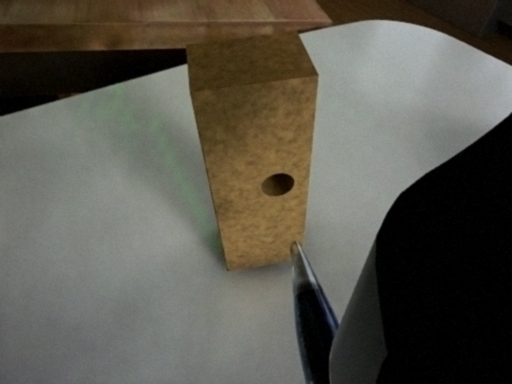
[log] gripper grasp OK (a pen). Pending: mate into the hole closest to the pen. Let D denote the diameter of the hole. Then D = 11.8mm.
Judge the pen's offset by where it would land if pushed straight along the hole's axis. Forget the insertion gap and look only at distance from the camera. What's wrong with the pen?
Too close to the camera.
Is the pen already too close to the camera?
Yes
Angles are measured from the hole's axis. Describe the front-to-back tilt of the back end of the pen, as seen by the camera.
Leaning toward the camera
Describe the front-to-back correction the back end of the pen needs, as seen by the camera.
Leaning away from the camera
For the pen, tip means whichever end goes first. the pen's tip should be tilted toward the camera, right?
yes
